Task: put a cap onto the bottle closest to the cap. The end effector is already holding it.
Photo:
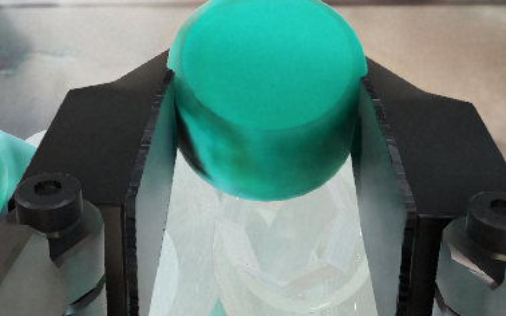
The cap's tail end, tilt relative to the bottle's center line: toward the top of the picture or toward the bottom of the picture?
Up

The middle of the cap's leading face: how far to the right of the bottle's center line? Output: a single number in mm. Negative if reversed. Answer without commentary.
3.8

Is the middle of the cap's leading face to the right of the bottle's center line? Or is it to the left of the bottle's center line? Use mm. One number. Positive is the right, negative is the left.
3.8

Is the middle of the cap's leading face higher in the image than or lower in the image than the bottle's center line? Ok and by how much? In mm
Higher, 12.0 mm

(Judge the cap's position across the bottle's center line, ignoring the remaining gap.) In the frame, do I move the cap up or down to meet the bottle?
down

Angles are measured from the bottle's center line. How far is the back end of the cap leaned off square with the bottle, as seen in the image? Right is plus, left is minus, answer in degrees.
19°
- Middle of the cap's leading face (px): (263, 117)
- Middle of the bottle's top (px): (278, 214)
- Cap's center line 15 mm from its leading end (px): (266, 66)
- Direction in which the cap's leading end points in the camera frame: [0.03, 0.64, 0.77]

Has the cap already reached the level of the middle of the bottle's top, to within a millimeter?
No
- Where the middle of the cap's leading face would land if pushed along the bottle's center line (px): (294, 148)
